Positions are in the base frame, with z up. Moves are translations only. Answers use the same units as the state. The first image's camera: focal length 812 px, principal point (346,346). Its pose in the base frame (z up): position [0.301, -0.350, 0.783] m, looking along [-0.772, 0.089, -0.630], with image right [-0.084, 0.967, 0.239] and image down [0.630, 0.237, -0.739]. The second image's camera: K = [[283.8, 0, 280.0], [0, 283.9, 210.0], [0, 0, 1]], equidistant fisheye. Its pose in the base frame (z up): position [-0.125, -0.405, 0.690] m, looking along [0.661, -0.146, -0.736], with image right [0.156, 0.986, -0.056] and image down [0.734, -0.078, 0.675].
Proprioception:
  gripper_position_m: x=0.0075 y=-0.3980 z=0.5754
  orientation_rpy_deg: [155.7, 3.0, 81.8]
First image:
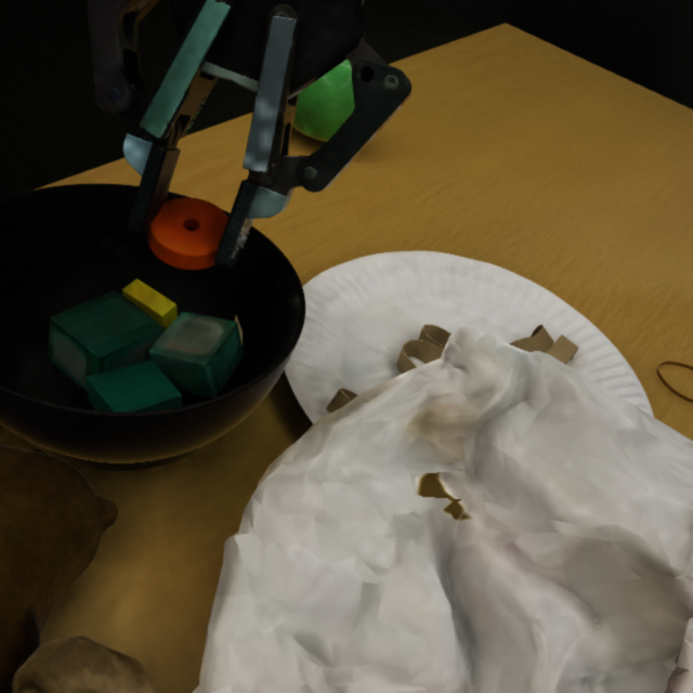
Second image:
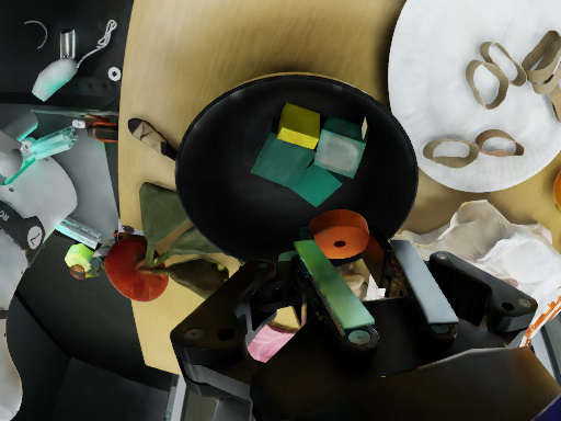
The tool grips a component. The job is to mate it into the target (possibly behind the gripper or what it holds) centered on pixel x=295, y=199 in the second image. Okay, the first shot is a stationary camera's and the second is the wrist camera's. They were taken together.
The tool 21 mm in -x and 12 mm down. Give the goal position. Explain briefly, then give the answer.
Now at x=0.0075 y=-0.3980 z=0.5754
Move by x=-0.0210 y=0.0000 z=-0.0120
x: 0.0075 - 0.0210 = -0.0135
y: -0.3980 + 0.0000 = -0.3980
z: 0.5754 - 0.0120 = 0.5634
Answer: x=-0.0135 y=-0.3980 z=0.5634
